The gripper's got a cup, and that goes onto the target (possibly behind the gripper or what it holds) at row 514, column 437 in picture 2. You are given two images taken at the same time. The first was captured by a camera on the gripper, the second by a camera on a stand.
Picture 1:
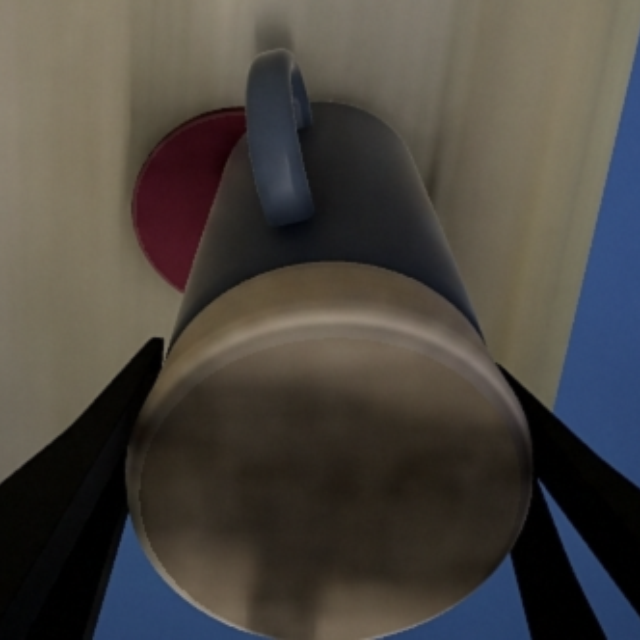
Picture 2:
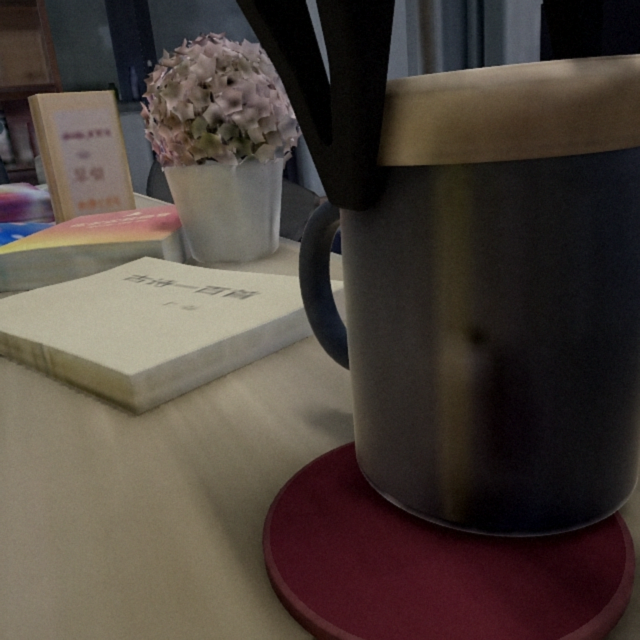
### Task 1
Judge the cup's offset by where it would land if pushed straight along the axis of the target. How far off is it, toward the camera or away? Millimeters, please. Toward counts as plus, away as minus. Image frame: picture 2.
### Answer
-29.9 mm
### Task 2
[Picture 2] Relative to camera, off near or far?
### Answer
Far
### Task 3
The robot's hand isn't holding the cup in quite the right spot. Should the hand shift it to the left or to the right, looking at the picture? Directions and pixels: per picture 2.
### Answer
It should shift it to the left.
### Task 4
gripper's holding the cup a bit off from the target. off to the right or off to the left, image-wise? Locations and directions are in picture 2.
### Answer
to the right
